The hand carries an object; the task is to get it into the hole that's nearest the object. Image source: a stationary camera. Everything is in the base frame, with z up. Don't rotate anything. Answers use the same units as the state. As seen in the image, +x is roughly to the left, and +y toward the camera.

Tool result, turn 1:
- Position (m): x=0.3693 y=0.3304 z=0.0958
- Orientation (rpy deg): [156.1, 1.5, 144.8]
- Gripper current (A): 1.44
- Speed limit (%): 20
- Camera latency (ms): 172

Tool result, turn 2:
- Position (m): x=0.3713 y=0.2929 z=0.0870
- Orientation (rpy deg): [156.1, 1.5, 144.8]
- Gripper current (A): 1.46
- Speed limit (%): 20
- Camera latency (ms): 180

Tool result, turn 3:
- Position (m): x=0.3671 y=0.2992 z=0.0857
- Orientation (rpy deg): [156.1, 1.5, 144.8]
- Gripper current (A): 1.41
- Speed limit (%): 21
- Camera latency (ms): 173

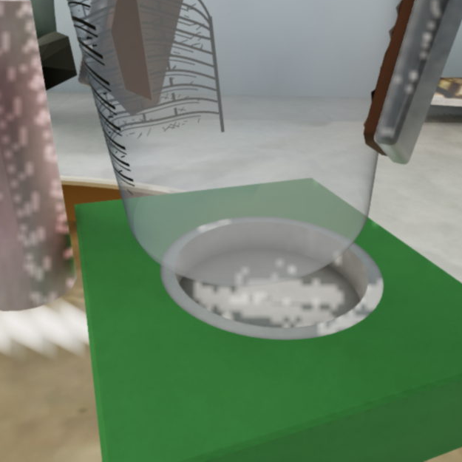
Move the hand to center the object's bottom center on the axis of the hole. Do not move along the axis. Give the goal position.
x=0.3556 y=0.2821 z=0.0857
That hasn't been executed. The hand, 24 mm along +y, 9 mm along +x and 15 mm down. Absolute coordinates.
x=0.3761 y=0.3232 z=0.0707
